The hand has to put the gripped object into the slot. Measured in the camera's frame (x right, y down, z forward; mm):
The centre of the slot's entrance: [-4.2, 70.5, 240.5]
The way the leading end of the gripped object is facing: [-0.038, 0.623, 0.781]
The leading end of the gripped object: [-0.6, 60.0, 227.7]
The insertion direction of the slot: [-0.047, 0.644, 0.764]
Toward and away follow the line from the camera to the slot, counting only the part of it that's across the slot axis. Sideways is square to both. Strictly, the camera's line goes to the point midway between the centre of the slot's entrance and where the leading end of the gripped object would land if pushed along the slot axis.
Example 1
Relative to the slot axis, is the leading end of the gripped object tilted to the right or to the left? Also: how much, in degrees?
0.4 deg right
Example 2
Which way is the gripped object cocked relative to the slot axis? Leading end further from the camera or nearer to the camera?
Further
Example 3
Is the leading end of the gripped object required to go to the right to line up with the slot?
No
